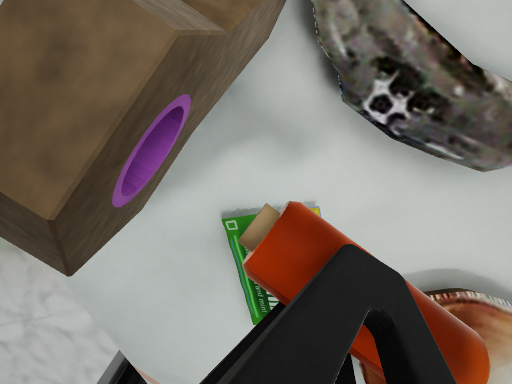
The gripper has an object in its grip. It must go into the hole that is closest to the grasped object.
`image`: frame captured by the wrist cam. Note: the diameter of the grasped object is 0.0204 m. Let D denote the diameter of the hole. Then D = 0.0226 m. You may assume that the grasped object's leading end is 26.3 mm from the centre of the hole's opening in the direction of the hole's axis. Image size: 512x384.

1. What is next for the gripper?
Swing the object's tail end 4 deg toward the top of the picture and 5 deg to the far side, pivoting on its leading end. Move the object 1.6 mm toward the top of the picture and 2.5 mm to the near side. Then slide it straight in.
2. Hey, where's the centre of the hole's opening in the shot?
[154, 151]
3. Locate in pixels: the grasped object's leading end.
[252, 222]
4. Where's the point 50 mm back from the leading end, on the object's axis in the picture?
[430, 355]
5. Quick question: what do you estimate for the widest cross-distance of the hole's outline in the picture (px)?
107 px
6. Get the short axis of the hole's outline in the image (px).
25 px
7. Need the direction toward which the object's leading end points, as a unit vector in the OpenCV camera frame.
[-0.80, -0.60, 0.02]
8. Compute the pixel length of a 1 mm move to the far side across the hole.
1.1
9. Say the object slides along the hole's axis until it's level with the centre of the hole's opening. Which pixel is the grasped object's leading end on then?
[152, 159]
